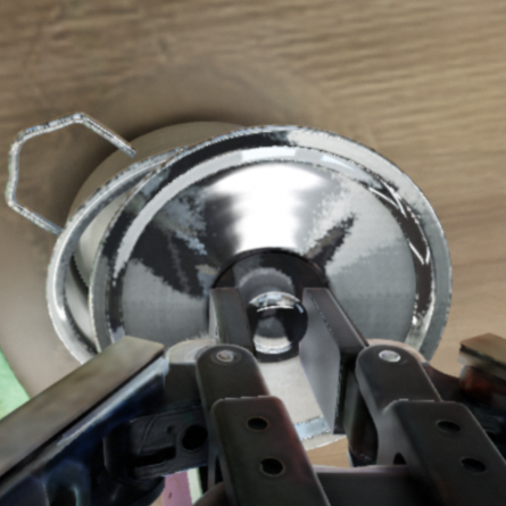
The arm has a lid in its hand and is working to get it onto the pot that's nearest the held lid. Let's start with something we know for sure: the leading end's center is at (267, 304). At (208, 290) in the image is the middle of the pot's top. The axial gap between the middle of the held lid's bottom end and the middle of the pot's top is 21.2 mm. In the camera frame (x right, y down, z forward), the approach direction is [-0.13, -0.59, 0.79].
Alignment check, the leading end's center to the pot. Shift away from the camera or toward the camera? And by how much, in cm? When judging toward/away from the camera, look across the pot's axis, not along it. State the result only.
0.65 cm away
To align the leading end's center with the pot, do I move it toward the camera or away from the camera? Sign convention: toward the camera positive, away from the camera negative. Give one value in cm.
-0.65
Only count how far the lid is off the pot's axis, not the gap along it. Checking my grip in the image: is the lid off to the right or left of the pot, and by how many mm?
Right, 14.8 mm
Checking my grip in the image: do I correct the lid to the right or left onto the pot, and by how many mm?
Left, 14.8 mm
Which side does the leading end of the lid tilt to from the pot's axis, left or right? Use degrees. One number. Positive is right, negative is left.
2.3
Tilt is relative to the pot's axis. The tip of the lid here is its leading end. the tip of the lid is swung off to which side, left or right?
right
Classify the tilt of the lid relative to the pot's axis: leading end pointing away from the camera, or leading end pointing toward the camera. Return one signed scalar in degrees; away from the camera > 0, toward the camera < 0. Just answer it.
17.1
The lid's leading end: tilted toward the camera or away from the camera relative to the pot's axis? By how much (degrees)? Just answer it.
17.1° away
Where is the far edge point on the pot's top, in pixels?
(247, 389)
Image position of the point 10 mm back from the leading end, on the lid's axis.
(273, 321)
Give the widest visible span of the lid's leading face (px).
363
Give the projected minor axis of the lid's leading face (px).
323
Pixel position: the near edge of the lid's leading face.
(213, 135)
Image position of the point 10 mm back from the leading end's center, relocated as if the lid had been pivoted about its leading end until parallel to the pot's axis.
(277, 329)
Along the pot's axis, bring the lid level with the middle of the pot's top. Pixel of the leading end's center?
(249, 259)
